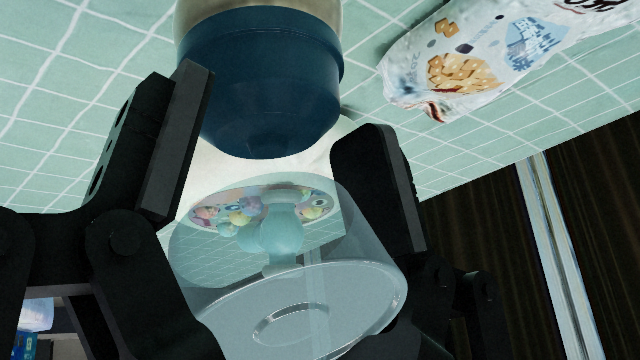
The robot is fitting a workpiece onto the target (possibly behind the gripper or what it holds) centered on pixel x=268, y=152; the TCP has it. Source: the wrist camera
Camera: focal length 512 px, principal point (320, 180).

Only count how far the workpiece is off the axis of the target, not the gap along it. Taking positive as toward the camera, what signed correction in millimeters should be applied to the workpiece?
-3.3 mm

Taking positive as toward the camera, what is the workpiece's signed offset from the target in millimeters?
+3.3 mm

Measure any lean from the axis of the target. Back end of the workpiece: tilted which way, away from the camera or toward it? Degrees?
Toward the camera, 19°

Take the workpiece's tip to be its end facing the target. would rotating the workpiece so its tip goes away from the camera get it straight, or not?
no

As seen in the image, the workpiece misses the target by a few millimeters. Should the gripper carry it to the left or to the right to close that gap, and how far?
To the right, 2.5 mm

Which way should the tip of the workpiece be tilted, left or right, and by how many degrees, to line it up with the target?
Right, 11 degrees

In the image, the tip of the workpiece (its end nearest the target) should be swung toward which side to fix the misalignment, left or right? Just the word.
right

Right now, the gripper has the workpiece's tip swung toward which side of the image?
Left
